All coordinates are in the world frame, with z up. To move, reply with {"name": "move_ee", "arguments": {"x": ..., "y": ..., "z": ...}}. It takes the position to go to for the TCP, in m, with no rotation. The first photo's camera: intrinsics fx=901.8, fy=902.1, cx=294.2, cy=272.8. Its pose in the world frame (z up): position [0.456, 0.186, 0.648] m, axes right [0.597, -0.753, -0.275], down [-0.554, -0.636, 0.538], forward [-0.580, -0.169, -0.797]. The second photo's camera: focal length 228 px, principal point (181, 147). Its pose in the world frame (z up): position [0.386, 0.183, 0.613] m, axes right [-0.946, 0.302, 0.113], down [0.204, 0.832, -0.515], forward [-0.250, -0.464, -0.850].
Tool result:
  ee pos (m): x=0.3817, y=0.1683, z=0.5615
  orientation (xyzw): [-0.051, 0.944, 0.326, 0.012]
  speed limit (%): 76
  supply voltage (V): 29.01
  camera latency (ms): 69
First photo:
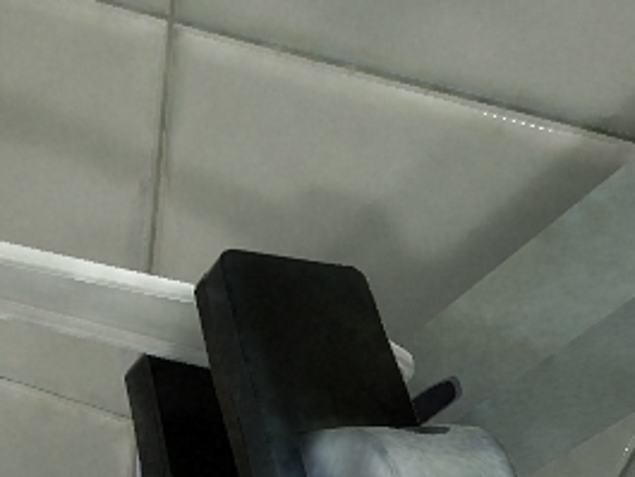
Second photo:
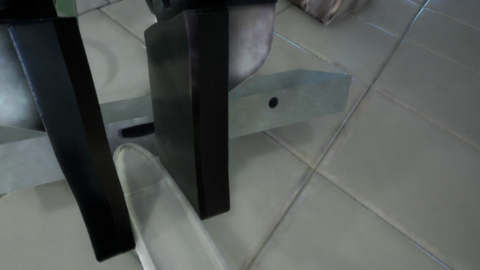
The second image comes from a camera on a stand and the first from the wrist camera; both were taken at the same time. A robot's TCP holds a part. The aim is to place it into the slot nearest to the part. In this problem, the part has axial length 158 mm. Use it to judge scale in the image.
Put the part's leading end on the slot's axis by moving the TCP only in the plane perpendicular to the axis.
{"name": "move_ee", "arguments": {"x": 0.3744, "y": 0.1679, "z": 0.5621}}
